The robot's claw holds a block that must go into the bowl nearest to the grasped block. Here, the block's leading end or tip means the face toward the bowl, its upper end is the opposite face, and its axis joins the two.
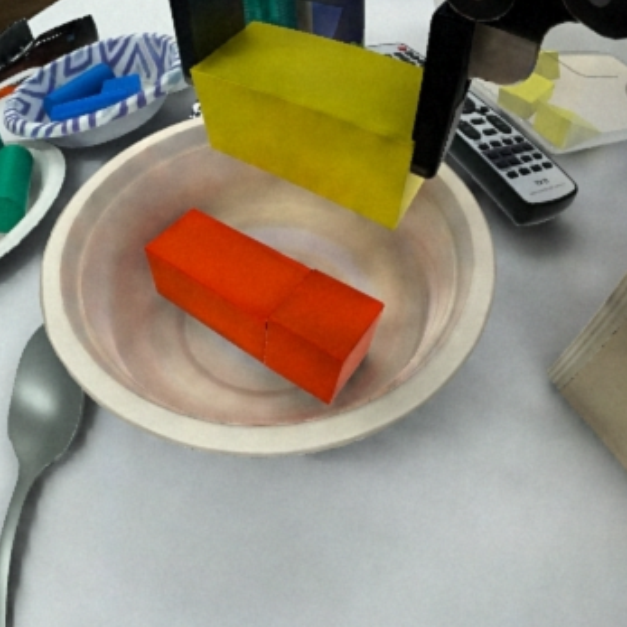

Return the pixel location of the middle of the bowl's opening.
(262, 220)

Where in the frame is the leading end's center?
(321, 152)

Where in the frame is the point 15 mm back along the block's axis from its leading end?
(320, 112)

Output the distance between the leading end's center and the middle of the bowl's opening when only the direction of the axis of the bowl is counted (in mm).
26.9 mm

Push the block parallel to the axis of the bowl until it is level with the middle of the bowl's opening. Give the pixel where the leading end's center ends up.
(319, 220)

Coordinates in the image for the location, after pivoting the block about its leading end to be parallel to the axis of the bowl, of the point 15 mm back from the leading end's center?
(321, 107)

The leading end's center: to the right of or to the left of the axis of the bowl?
right

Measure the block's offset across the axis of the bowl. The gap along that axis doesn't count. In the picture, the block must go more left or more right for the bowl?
More left

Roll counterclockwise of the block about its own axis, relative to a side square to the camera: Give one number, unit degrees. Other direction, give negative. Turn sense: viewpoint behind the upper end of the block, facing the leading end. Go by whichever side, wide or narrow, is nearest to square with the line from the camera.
-30

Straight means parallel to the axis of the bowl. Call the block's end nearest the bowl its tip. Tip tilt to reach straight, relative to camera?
9° toward the camera.

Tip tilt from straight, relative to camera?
9° away from the camera.
